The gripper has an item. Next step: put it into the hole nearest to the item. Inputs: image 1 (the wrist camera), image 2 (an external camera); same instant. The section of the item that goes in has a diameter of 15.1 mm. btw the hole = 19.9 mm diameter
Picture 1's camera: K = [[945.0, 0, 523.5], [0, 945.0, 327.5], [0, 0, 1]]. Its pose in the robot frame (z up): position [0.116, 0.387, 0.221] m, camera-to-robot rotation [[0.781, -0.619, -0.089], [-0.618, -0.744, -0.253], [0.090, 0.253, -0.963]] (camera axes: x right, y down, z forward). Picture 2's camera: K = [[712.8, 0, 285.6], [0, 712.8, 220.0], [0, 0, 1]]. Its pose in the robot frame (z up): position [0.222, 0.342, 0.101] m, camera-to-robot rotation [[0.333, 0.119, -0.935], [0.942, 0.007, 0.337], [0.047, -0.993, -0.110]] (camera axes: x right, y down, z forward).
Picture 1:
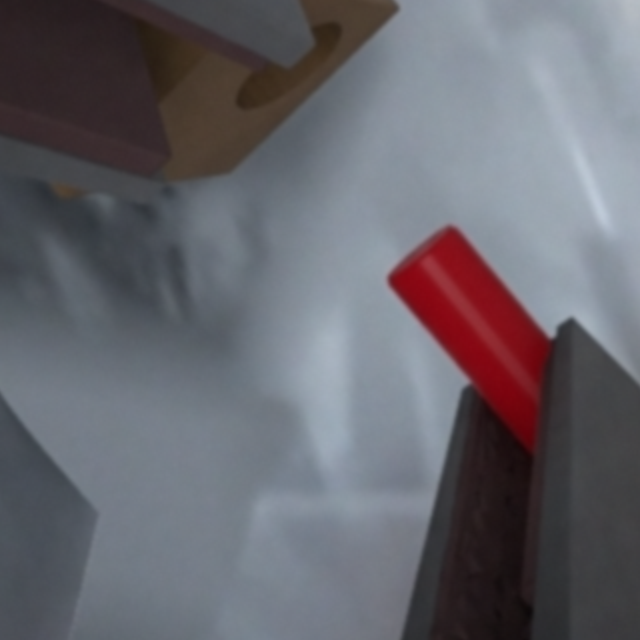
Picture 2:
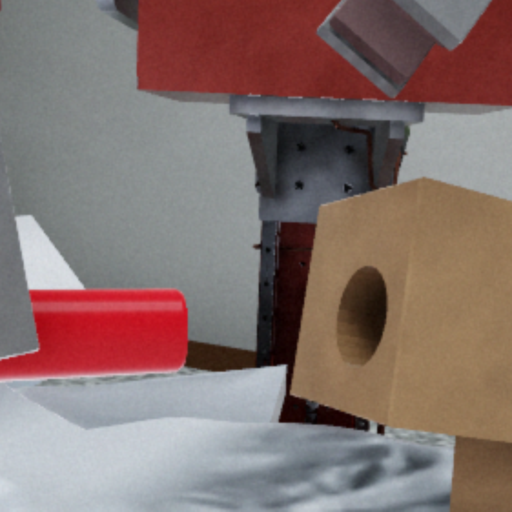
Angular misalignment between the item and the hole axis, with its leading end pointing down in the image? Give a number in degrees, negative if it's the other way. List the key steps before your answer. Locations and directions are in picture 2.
Leading end at (180, 329)
20 mm back along its center line: (65, 333)
If it were straight, that would be at (68, 311)
The difference has a component of 22.1 px down in the image
At about 5.91 px/mm, that's 22.1 / 5.91 = 3.7 mm
Its back end leans asin(3.7 / 20) = 11° that way, so its leading end points up in the image
So: -11

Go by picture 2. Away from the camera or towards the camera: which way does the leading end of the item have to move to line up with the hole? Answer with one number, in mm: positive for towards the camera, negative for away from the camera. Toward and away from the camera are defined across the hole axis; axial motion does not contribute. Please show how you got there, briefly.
Picture 2: leading end at (180, 329), hole at (360, 316)
Picture 1: leading end at (418, 251), hole at (289, 66)
Let g be the gap along the axis, d the offset away from picture 2's camera, and s the offset downward in picture 2
s ≈ 8.3 mm
In picture 2 it looks 31.6 mm out along the axis: 0.88 g + 0.47 d - 0.02 s = 31.6
In picture 1 it looks -2.4 mm across the axis (right is positive): -0.95 d + 0.3 s = -2.4
Solving: g = 33.3 mm, d = 5.1 mm
So: 5.1

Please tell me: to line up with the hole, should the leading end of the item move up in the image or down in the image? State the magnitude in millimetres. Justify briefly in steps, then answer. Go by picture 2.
Leading end at (180, 329), hole at (360, 316)
Gap along the axis ≈ 33.2 mm
Pushed straight in, it lands at (341, 356)
Its miss has a component of 42.7 px down in the image
Scale that way ≈ 5.16 px/mm
Offset = 42.7 / 5.16 = 8.3 mm
So: up, 8.3 mm

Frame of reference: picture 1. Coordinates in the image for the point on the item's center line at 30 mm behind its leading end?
(531, 385)

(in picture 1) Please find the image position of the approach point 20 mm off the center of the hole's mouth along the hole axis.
(372, 170)

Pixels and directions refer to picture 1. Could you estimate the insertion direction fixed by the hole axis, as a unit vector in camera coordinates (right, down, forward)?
[-0.62, -0.78, -0.05]

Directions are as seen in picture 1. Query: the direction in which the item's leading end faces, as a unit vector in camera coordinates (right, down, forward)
[-0.62, -0.75, -0.24]

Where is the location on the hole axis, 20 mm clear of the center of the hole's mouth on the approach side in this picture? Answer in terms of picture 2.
(264, 298)

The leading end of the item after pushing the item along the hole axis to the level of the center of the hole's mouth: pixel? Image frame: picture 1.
(290, 90)

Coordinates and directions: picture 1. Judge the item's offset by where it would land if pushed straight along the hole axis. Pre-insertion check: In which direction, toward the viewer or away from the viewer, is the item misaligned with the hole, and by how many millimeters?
Away from the viewer, 9.4 mm

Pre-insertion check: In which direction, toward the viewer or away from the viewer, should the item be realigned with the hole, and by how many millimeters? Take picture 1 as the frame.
Toward the viewer, 9.4 mm

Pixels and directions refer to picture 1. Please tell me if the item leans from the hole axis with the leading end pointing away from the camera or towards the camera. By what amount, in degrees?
towards, 11 degrees
